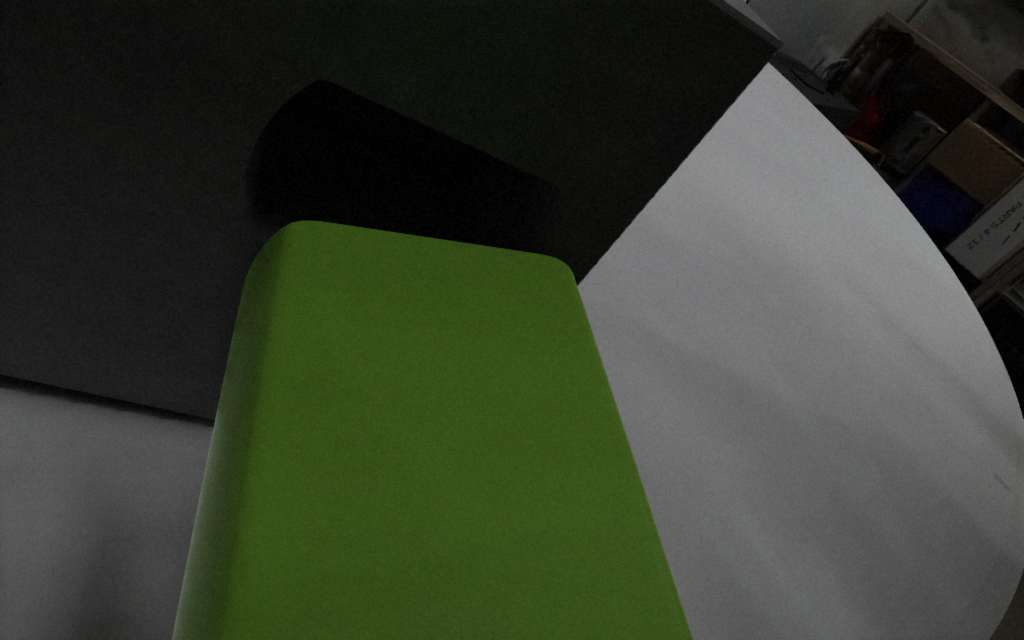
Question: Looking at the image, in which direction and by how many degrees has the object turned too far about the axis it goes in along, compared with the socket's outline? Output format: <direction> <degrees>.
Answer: counterclockwise 14
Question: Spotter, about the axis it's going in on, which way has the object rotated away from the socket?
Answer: Counterclockwise
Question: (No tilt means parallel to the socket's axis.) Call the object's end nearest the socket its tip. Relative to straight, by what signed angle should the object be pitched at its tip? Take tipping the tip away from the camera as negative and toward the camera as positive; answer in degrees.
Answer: -4°
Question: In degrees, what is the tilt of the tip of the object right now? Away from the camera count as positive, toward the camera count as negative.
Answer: -4°
